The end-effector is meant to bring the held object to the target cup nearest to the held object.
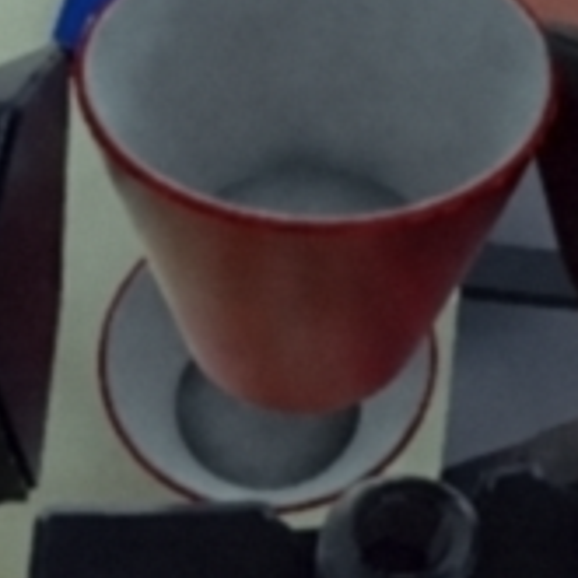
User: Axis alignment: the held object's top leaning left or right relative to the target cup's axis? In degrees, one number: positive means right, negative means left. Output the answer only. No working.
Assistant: 0.1

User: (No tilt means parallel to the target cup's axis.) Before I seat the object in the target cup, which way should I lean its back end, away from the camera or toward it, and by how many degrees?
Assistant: Toward the camera, by 16.3 degrees.

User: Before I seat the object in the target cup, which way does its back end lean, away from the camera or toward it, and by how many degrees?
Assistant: Away from the camera, by 16.3 degrees.

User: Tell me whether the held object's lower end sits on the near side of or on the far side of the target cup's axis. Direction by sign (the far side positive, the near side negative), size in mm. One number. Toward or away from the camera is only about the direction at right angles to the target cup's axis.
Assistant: 2.8

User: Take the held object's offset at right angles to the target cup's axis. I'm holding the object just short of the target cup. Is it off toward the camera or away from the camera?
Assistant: It's off away from the camera.

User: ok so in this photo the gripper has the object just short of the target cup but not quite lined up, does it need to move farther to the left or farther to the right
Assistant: farther to the left

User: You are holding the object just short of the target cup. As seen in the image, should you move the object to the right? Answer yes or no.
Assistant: No

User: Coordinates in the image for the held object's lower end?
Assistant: [303, 313]

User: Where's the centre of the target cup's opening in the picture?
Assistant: [267, 351]

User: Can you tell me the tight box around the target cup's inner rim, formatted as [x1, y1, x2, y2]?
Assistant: [108, 213, 425, 505]

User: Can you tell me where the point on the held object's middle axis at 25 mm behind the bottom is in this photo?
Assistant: [310, 201]

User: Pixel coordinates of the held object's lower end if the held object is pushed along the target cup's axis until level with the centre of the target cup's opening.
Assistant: [301, 336]
